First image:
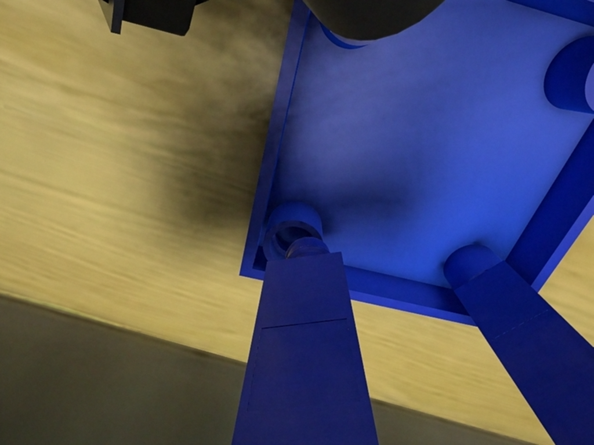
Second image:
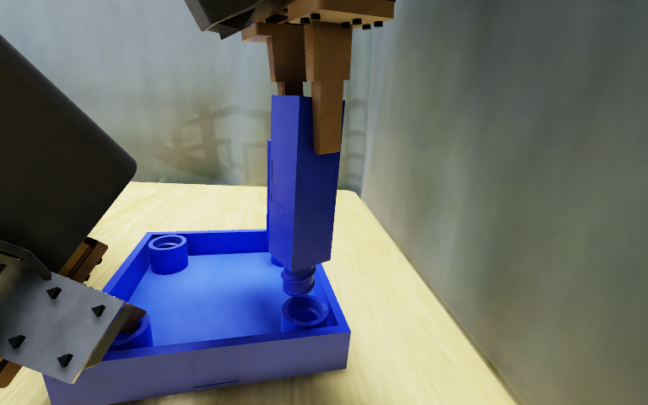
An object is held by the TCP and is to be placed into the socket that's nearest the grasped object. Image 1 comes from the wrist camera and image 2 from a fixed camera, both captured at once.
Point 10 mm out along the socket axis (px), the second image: (306, 296)
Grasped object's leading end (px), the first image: (308, 254)
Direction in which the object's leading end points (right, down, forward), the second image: [-0.08, 0.95, 0.31]
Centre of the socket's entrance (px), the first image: (293, 247)
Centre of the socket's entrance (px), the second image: (305, 309)
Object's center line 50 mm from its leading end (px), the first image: (310, 331)
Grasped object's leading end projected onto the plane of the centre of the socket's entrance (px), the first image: (308, 242)
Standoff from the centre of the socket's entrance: 11.8 mm
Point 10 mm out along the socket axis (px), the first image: (292, 257)

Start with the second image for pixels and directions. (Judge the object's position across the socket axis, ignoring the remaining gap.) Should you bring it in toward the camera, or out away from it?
In toward the camera

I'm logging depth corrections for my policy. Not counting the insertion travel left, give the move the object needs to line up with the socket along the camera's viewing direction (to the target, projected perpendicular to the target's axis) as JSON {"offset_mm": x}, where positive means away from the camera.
{"offset_mm": -5.8}
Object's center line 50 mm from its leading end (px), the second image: (300, 220)
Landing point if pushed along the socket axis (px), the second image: (296, 303)
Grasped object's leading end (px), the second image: (297, 288)
